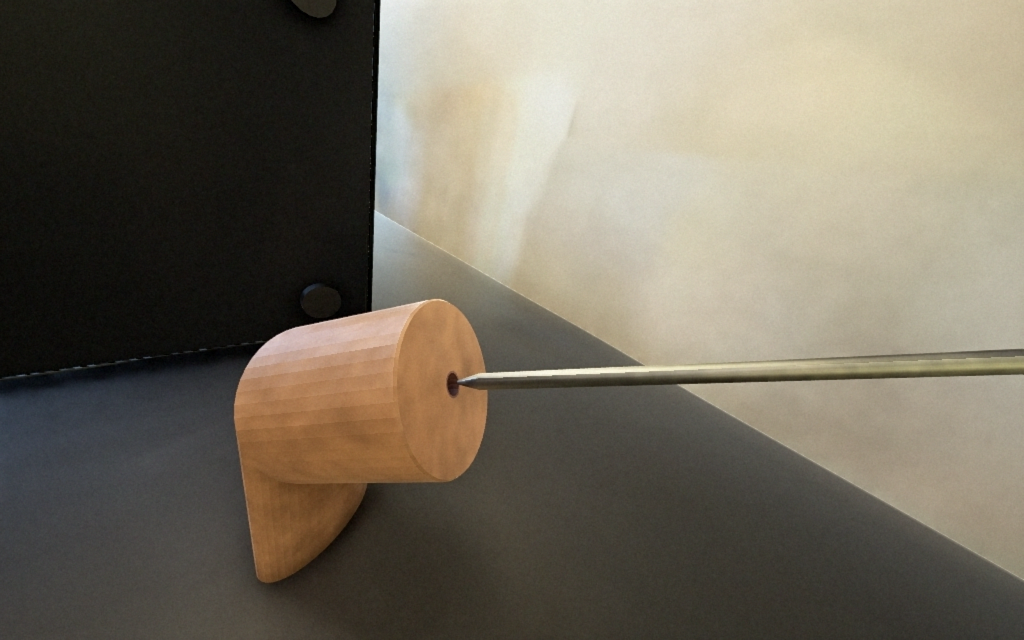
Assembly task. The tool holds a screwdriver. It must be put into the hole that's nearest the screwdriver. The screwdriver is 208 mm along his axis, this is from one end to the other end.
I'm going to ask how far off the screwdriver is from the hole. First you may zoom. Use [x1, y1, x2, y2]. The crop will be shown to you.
[400, 310, 520, 430]
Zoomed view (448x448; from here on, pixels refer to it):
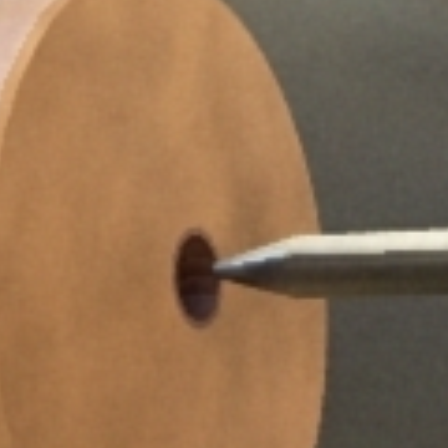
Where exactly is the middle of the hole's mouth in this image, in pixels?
(198, 277)
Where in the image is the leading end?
(216, 270)
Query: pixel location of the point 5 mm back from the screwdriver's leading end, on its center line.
(283, 268)
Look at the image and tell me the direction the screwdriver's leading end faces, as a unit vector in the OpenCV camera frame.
[-0.95, 0.09, 0.31]
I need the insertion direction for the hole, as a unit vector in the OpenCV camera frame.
[-0.94, 0.16, 0.30]
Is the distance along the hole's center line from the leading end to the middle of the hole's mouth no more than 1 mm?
Yes
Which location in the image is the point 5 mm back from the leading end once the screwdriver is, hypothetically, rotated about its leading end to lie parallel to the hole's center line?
(283, 263)
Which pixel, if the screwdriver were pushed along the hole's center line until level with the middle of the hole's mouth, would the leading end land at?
(210, 271)
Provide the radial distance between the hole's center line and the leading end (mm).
1.7 mm
